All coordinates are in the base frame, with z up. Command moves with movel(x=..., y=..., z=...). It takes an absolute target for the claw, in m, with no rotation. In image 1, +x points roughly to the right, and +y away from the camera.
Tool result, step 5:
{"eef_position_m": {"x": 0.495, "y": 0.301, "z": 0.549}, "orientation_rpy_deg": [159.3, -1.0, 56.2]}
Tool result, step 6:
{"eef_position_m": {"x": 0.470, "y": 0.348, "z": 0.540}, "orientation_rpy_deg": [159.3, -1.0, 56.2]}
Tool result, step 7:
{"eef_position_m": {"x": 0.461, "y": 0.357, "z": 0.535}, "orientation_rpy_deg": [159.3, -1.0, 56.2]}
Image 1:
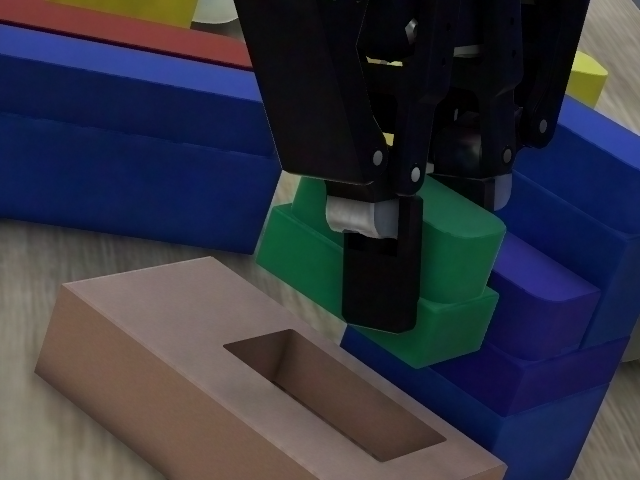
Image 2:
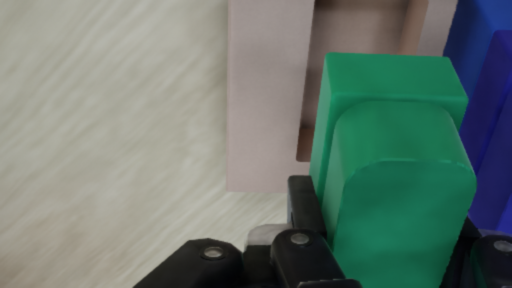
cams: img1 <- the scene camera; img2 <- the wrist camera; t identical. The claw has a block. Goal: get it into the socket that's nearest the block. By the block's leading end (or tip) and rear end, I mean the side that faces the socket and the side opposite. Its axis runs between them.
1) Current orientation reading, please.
[159.3, -1.0, 56.2]
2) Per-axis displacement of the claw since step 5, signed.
{"x": -0.034, "y": 0.056, "z": -0.014}
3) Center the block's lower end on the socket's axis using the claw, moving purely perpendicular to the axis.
movel(x=0.461, y=0.357, z=0.535)
